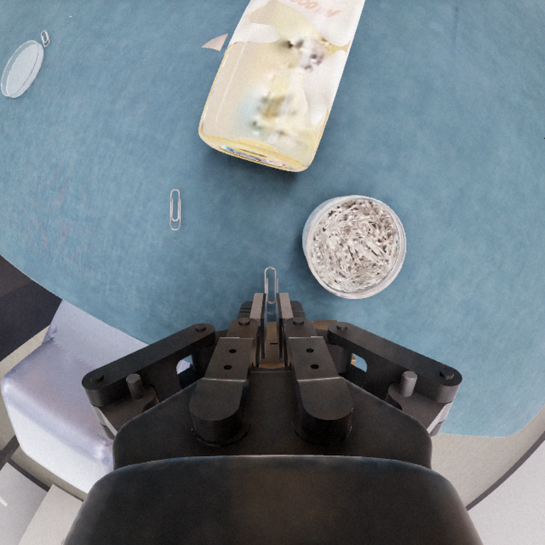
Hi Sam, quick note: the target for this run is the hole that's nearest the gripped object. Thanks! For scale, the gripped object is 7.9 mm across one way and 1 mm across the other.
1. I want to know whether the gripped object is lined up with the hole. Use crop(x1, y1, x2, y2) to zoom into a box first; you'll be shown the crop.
crop(210, 270, 310, 370)
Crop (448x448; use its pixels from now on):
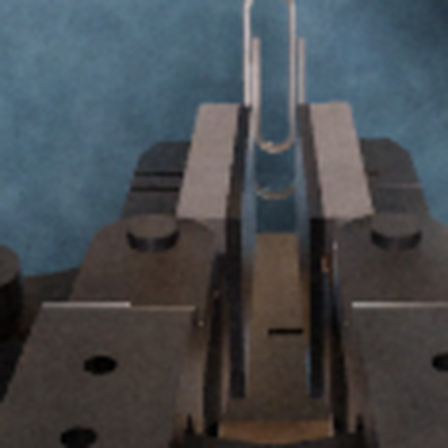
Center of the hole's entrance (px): [296, 331]

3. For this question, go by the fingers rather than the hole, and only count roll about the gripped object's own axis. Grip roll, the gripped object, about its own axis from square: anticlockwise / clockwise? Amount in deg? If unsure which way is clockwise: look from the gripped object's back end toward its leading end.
Can't tell exactly from this view: probably between 5 degrees clockwise and 25 degrees anticlockwise. I'd look again from closer, or from another side.

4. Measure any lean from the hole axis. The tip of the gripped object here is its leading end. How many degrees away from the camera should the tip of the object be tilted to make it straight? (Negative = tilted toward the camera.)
5°

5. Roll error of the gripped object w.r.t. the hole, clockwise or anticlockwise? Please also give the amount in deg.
Hard to tell from this view: probably between 11 degrees clockwise and 20 degrees anticlockwise. A closer look or another angle would help.
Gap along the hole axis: 20.4 mm
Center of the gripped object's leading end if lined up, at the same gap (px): [294, 199]
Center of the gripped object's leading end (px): [275, 198]
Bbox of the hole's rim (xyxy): [265, 327, 327, 335]
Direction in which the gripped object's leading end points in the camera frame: [0.01, 0.98, 0.20]

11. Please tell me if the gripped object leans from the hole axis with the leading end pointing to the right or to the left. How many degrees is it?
0 degrees
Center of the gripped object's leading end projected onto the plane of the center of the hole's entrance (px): [277, 329]

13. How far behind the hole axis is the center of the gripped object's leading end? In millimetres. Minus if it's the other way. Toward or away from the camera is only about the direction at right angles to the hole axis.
+0.5
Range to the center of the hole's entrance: 17.1 cm
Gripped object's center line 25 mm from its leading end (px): [273, 13]
